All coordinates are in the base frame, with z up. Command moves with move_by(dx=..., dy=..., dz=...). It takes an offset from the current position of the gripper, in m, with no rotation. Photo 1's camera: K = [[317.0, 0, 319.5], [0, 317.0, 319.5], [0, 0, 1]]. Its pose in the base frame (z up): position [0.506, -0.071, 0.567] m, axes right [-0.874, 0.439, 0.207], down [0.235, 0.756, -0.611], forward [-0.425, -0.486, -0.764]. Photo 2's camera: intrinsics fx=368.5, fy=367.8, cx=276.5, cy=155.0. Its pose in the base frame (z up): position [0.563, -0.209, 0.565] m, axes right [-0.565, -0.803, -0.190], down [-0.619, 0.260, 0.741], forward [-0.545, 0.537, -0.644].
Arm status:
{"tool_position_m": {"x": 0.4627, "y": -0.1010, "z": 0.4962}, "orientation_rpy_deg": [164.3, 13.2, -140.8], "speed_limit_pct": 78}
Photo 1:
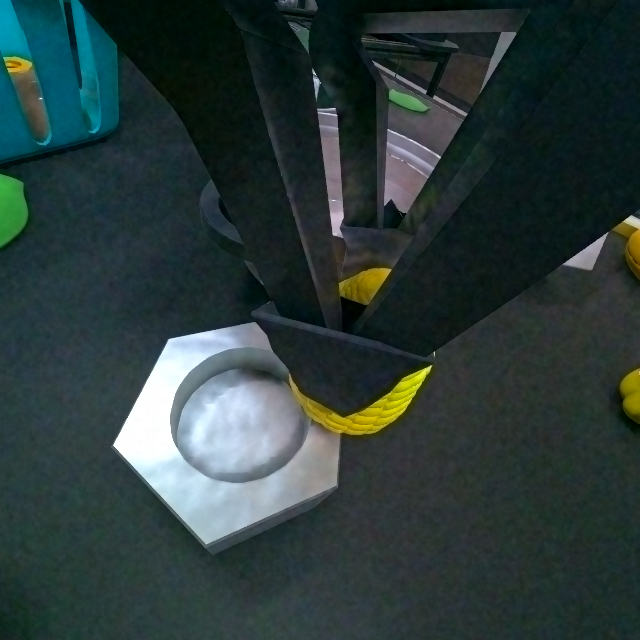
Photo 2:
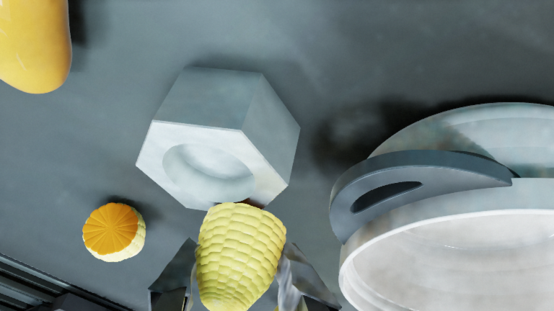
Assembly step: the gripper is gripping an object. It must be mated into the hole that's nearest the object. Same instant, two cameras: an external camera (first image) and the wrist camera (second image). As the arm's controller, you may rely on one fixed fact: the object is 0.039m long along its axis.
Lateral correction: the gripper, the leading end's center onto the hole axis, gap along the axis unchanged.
move_by(dx=0.0308, dy=-0.0035, dz=0.0000)

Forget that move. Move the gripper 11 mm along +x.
move_by(dx=0.0110, dy=0.0000, dz=0.0000)
